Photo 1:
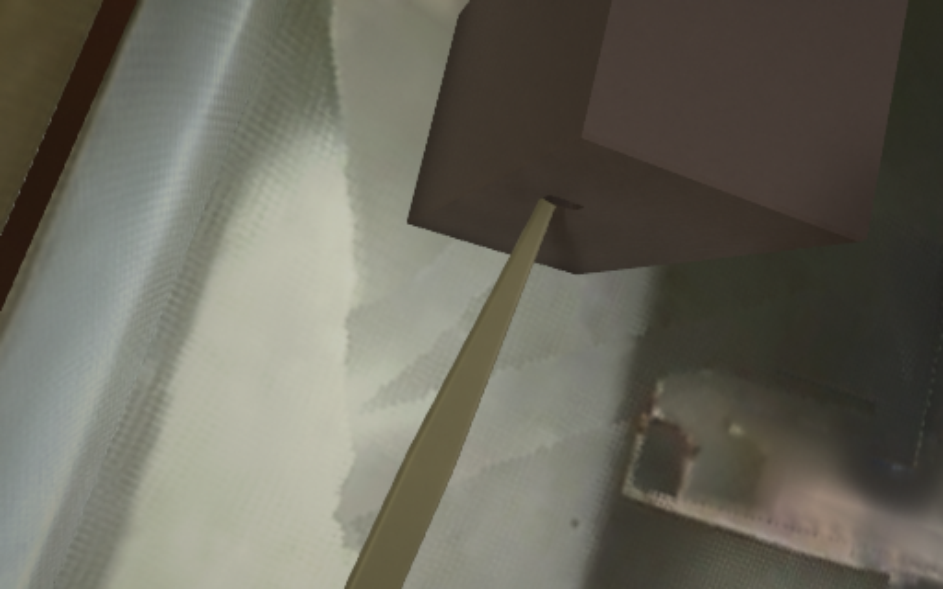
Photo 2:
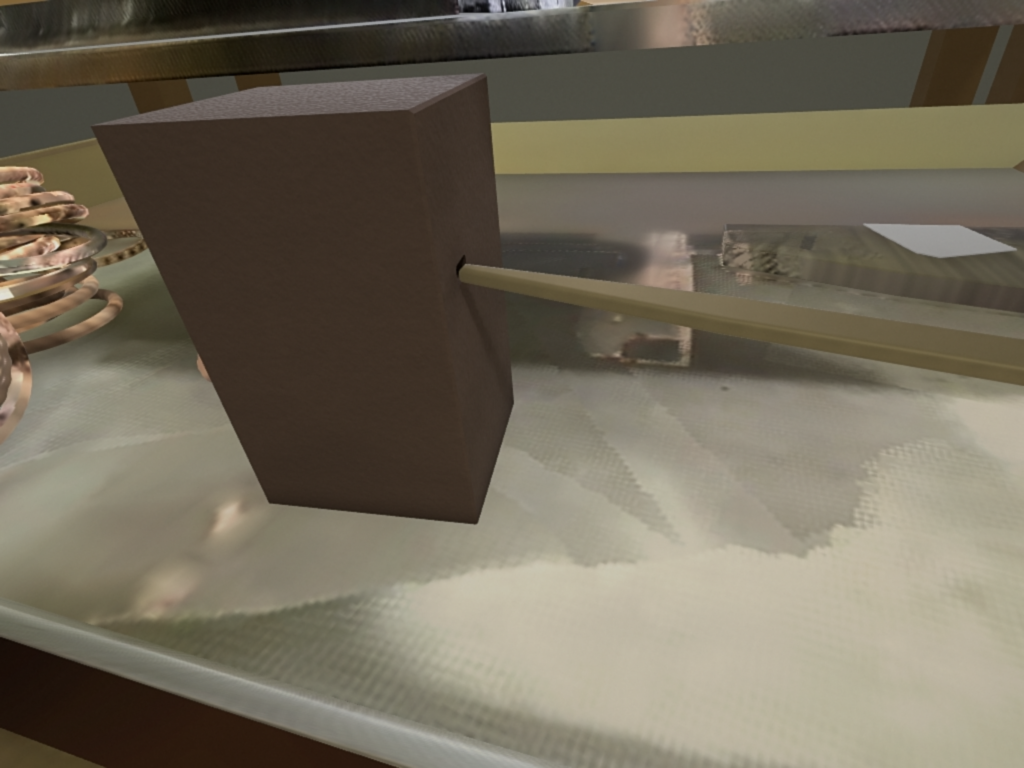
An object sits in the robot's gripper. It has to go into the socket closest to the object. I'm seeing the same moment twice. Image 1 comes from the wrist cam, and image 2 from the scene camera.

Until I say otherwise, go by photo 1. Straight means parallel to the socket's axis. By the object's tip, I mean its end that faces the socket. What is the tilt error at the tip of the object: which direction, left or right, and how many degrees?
Right, 11°
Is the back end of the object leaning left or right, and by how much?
Left, 11°
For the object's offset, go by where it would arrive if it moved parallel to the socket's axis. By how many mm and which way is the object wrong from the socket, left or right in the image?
2 mm left
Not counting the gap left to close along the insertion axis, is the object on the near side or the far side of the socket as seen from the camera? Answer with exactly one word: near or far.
near
